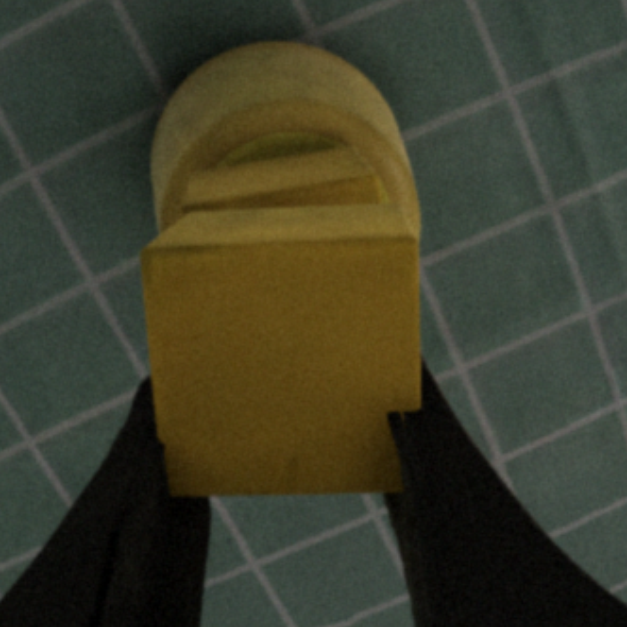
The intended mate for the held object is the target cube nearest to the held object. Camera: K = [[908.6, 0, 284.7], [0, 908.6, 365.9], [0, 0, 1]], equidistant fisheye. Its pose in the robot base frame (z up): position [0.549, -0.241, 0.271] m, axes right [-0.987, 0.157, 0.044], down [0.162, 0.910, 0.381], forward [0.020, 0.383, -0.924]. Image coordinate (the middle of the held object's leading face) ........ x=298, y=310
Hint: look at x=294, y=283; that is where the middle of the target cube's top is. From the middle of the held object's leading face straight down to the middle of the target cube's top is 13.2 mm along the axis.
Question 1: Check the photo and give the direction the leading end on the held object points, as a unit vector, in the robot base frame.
[-0.09, 0.10, -0.99]
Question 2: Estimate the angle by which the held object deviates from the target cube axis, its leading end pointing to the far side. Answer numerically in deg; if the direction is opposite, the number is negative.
6.1
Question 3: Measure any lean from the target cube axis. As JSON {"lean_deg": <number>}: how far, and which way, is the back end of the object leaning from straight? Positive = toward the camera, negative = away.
{"lean_deg": 6.1}
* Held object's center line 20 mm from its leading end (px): x=290, y=343
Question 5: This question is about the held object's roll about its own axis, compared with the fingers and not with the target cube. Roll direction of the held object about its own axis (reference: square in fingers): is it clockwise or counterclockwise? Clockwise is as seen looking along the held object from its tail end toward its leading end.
Clockwise
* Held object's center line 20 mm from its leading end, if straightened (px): x=306, y=355
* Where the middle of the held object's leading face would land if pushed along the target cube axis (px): x=293, y=286
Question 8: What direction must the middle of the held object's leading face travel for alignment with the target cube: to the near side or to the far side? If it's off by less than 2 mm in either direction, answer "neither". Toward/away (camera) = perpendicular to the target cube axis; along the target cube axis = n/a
neither
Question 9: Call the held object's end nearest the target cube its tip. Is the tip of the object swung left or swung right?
It's swung right.
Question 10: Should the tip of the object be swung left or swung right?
It should be swung left.
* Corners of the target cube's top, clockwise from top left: x=178, y=206, x=379, y=173, x=402, y=356, x=215, y=387
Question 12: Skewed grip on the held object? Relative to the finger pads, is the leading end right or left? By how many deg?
0.0°
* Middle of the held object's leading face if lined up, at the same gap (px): x=299, y=307
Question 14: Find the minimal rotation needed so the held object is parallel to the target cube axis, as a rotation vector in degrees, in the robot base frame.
[-6, -5, 0]
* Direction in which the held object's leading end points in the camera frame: [0.07, -0.30, 0.95]
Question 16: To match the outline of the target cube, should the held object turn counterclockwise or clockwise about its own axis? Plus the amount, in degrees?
6.0° counterclockwise
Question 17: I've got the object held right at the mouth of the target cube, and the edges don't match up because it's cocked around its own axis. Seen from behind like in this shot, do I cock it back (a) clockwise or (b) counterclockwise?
b
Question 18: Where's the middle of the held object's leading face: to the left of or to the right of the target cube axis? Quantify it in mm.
0 mm
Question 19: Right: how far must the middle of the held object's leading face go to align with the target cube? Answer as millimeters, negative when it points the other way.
0
